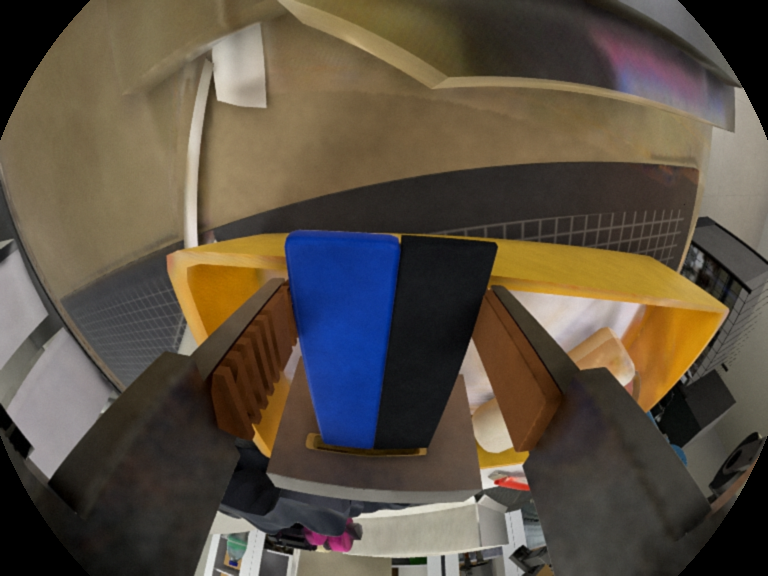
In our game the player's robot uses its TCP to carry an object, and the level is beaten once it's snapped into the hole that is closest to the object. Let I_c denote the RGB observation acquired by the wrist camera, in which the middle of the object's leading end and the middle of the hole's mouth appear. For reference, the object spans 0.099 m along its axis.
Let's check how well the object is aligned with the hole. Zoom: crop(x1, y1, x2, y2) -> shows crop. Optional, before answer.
crop(200, 160, 540, 500)
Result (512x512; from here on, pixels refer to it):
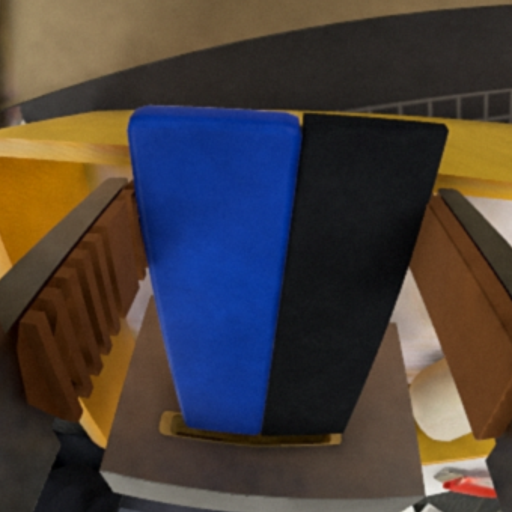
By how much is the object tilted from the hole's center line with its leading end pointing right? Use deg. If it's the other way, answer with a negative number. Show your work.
Leading end at [266, 429]
50 mm back along its center line: [278, 333]
If it were straight, that would be at [295, 335]
The difference has a component of 16.6 px left
At about 4.79 px/mm, that's 16.6 / 4.79 = 3.5 mm
Its rear end leans asin(3.5 / 50) = 4° that way, so its leading end points right
=> 4
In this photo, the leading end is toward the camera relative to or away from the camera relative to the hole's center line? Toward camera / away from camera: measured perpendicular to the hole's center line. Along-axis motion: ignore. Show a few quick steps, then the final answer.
Leading end at [266, 429], hole at [251, 434]
Gap along the axis ≈ 4.4 mm
Pushed straight in, it lands at [264, 434]
Its miss has a component of 3.2 px away from the camera
Scale that way ≈ 2.85 px/mm
Offset = 3.2 / 2.85 = 1.1 mm
=> away
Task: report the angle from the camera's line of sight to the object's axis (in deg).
24 degrees
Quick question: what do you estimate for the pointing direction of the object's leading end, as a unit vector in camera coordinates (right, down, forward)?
[-0.07, 0.82, 0.57]
